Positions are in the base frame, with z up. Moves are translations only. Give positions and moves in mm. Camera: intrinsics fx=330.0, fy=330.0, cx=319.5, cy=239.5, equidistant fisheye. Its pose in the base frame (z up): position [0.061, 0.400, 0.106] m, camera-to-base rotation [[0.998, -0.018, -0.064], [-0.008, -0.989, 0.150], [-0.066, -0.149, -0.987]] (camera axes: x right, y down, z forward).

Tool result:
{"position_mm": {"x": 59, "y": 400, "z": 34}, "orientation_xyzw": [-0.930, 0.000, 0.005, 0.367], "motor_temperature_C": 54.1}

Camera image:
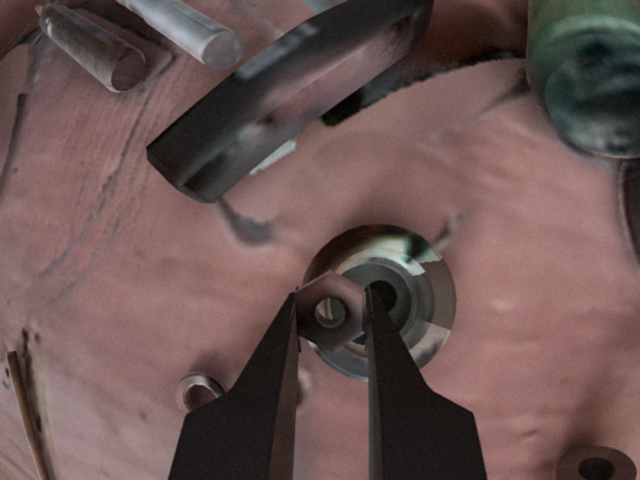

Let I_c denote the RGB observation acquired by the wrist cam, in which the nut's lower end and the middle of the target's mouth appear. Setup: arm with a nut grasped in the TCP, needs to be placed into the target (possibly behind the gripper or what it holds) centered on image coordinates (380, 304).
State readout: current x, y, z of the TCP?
{"x": 59, "y": 400, "z": 34}
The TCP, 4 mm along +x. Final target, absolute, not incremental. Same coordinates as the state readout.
{"x": 63, "y": 400, "z": 34}
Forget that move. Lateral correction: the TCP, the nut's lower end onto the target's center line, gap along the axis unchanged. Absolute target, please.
{"x": 70, "y": 400, "z": 34}
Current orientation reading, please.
[-0.930, 0.000, 0.005, 0.367]
